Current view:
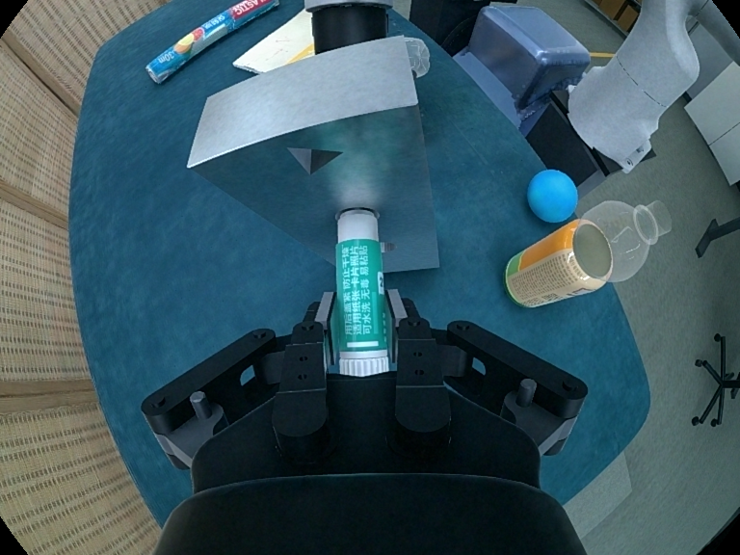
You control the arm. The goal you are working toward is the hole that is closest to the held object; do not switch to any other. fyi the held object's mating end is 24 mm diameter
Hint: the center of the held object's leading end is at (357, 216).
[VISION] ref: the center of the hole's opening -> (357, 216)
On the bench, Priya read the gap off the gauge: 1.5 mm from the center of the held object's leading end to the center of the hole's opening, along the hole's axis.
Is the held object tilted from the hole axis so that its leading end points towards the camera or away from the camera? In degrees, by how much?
towards, 1°
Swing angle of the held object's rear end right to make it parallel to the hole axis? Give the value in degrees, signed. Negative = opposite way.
0
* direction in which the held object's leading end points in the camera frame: [-0.05, -0.98, 0.19]
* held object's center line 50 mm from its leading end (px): (361, 307)
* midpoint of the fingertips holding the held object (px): (361, 313)
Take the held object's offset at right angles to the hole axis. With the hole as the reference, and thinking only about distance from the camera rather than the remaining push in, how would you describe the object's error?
Closer to the camera than the target
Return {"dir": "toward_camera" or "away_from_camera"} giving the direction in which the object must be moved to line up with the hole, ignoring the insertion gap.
{"dir": "away_from_camera"}
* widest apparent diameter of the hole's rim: 44 px
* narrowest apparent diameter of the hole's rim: 18 px
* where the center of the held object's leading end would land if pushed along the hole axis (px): (357, 213)
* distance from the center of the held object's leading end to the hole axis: 4 mm
